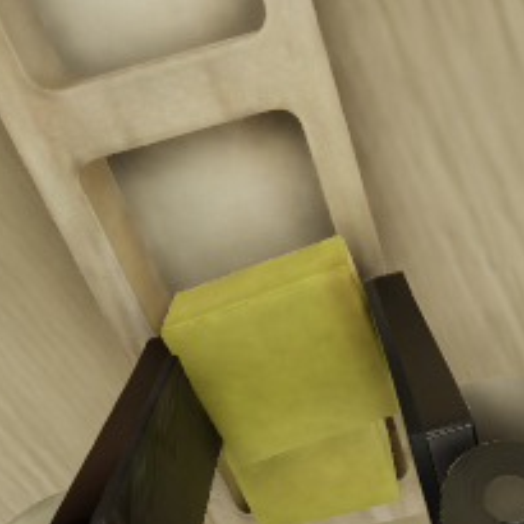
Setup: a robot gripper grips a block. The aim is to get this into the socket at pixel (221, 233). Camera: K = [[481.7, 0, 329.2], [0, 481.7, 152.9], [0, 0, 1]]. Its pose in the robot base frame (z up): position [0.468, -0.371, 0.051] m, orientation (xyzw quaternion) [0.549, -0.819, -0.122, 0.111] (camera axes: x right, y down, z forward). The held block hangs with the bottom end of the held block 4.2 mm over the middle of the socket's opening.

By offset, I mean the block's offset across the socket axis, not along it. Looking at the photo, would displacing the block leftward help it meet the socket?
Yes

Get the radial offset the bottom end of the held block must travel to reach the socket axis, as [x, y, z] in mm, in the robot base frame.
[21.2, 4.3, 0.0]

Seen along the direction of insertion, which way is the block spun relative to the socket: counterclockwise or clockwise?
It's spun counterclockwise.

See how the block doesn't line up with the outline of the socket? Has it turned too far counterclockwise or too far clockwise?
counterclockwise
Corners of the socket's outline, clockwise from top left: (70,165), (296,102), (354,294), (156,345)

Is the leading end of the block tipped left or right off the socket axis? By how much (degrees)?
Left, 1°
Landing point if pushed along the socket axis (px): (290,316)
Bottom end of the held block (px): (289,331)

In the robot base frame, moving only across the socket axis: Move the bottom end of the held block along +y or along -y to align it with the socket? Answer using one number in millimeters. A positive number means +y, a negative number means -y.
4

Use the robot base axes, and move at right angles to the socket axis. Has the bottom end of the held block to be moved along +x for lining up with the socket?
Yes

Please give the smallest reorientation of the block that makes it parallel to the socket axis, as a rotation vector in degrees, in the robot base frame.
[-1, 0, 0]

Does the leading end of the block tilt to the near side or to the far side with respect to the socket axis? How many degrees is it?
0°

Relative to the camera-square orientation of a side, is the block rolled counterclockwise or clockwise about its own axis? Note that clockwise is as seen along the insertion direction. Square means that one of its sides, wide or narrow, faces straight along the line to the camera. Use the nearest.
Counterclockwise
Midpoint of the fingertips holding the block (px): (292,340)

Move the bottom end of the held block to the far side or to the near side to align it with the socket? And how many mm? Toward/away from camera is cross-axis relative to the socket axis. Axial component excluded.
Near side, 16 mm

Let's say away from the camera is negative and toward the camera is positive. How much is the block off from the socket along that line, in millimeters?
-16 mm

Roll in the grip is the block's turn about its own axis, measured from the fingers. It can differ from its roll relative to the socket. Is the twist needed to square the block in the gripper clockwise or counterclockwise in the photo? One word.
clockwise

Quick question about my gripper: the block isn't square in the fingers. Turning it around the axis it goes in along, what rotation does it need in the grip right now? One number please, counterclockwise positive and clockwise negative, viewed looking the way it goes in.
-5°
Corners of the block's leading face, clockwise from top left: (172,292), (341,231), (395,366), (244,418)
